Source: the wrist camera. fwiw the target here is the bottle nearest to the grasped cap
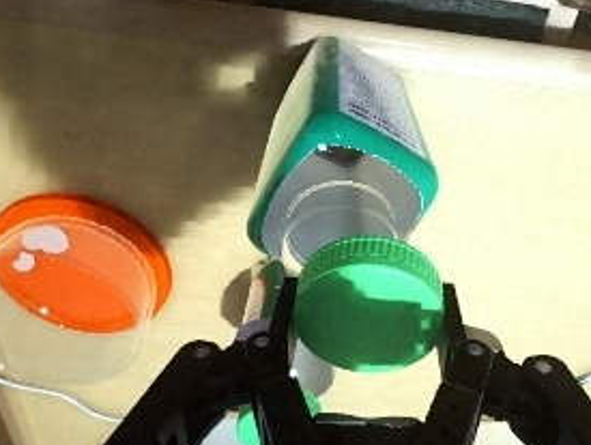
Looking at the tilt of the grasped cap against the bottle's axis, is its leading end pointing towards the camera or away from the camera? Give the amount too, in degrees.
1 deg towards
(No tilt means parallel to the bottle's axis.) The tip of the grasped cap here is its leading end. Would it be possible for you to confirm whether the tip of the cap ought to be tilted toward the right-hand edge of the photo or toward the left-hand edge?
It ought to be tilted toward the left-hand edge.
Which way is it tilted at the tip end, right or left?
right
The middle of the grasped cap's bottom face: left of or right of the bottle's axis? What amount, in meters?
0.0113 m right
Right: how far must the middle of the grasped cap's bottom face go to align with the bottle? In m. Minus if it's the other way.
-0.0113
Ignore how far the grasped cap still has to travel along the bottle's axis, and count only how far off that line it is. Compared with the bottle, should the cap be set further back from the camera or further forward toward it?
Further forward
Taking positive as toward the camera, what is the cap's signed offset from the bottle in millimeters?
-3.8 mm
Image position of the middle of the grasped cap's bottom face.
(369, 293)
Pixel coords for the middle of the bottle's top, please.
(340, 236)
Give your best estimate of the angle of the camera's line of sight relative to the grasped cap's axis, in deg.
43
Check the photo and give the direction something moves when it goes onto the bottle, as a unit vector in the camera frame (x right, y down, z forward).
[-0.02, -0.54, 0.84]
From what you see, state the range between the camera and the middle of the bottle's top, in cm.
22.7 cm
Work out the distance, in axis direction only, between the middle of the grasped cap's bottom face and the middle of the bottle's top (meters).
0.0360
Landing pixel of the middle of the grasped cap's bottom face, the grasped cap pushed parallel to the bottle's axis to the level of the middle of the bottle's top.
(365, 241)
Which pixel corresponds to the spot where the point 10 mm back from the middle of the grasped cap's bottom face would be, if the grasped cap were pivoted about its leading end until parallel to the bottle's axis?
(370, 310)
